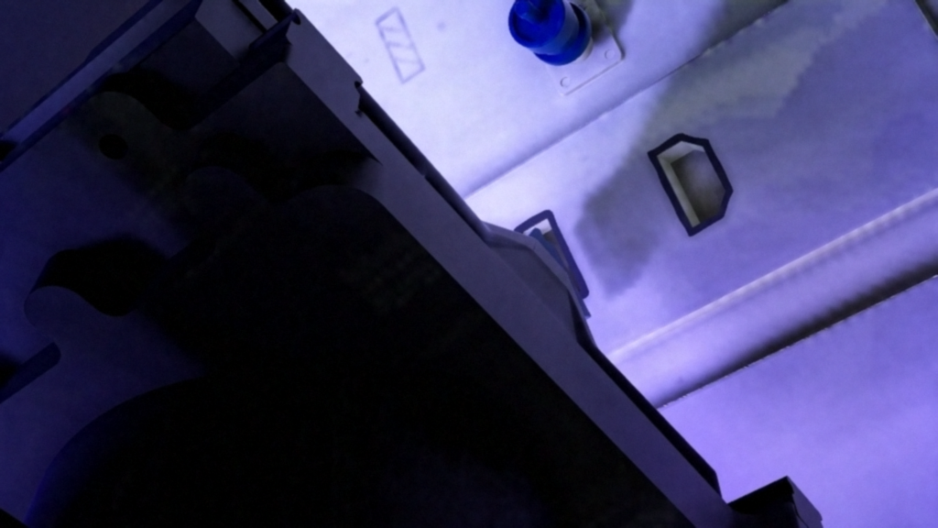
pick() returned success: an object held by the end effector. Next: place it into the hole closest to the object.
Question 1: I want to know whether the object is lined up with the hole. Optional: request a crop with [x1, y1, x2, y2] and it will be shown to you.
[490, 180, 710, 400]
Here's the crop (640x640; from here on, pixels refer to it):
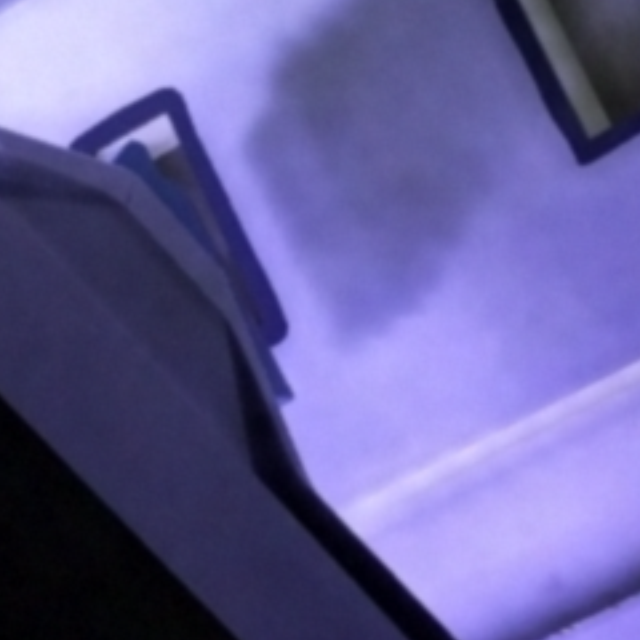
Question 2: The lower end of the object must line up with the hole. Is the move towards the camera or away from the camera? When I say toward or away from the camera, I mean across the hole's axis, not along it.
away
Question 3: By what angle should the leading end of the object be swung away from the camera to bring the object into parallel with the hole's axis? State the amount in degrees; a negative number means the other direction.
-1
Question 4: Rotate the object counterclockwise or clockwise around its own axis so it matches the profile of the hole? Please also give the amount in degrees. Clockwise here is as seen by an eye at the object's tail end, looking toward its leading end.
3° clockwise
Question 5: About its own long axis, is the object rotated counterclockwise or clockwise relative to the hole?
counterclockwise
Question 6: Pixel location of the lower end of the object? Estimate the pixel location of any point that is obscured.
[201, 311]
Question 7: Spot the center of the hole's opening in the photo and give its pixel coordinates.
[174, 238]
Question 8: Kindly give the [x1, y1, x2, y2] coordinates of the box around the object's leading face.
[110, 182, 295, 443]
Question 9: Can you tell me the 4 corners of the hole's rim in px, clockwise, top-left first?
[87, 152], [165, 107], [265, 325], [184, 369]
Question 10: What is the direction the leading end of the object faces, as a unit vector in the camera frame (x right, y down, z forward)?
[0.45, 0.08, 0.89]
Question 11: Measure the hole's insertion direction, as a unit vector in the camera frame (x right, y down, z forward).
[0.46, 0.09, 0.89]
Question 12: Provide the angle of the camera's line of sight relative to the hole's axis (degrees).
24
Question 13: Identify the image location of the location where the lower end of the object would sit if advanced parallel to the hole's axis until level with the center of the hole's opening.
[265, 323]
